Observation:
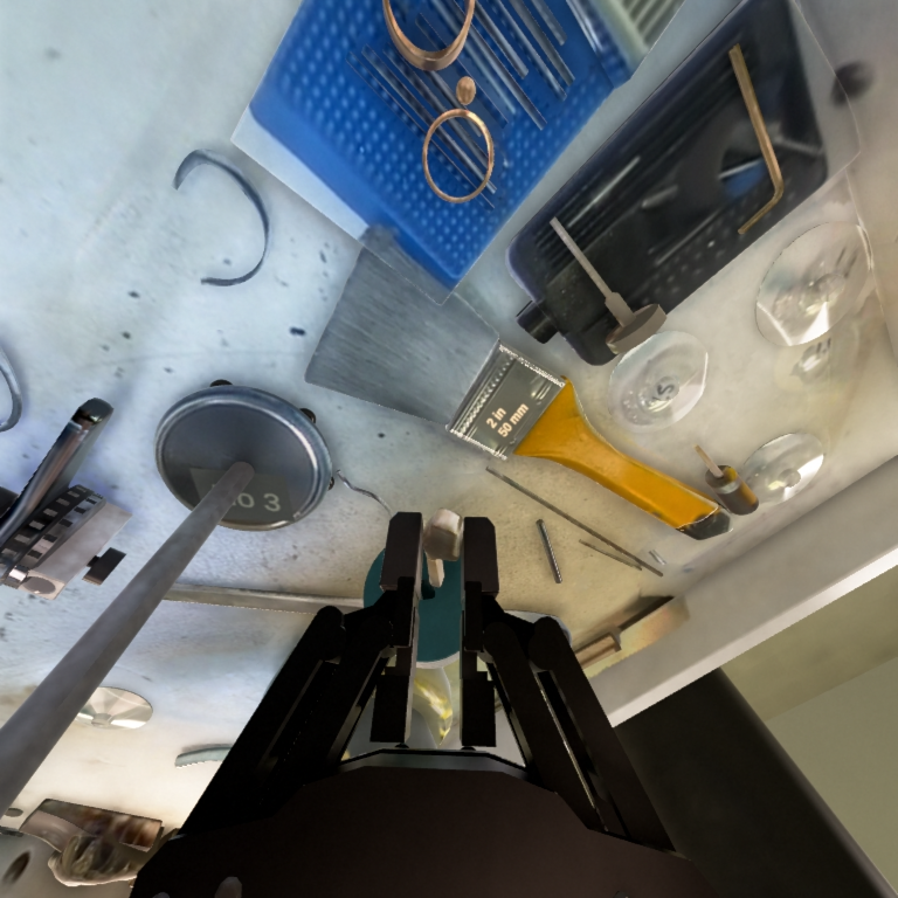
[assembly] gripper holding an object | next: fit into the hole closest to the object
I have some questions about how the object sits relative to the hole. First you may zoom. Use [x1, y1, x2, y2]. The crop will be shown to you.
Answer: [390, 540, 510, 660]
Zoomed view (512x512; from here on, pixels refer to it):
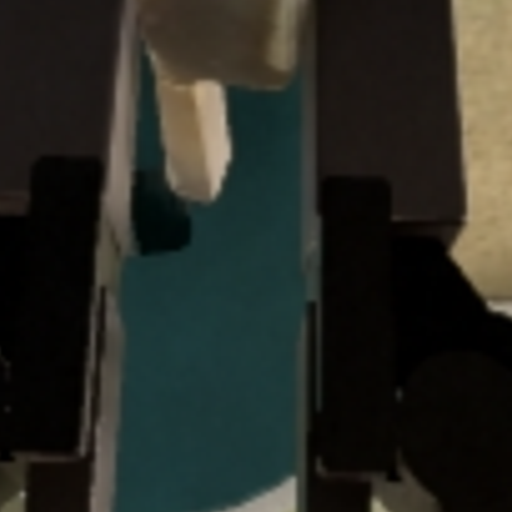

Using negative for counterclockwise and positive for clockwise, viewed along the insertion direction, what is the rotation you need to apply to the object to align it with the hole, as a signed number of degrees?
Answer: -24.2°

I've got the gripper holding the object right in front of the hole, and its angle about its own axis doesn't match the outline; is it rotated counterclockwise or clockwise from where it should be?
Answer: It's rotated 24.2° clockwise from where it should be.

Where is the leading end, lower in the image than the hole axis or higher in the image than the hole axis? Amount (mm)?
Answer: Higher, 2.6 mm

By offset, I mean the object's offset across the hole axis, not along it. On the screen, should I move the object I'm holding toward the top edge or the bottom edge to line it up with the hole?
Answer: bottom

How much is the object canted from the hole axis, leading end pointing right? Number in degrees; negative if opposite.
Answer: -0.1

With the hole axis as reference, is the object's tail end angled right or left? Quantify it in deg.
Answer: Right, 0.1°

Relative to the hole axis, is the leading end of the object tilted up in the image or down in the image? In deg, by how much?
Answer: Up, 0.8°

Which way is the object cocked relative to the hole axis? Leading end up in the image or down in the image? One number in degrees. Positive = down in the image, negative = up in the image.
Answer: -0.8

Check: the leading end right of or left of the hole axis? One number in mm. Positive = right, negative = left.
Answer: 4.5

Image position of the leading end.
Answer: (199, 171)

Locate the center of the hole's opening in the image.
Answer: (153, 210)

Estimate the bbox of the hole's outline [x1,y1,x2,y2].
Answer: [113, 163, 194, 258]

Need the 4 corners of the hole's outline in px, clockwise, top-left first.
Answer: (113, 172), (185, 163), (194, 248), (118, 258)

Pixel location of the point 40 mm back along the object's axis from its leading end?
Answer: (184, 32)

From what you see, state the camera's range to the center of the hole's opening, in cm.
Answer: 15.5 cm

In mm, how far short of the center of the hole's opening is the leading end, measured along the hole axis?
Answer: Unclear from nearly end-on: roughly 0 to 11 mm. A look from the side would settle it.

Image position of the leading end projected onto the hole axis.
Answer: (150, 200)

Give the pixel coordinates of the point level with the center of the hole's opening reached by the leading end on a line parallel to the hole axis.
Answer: (201, 182)

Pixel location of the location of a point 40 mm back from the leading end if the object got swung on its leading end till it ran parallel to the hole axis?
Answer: (183, 25)
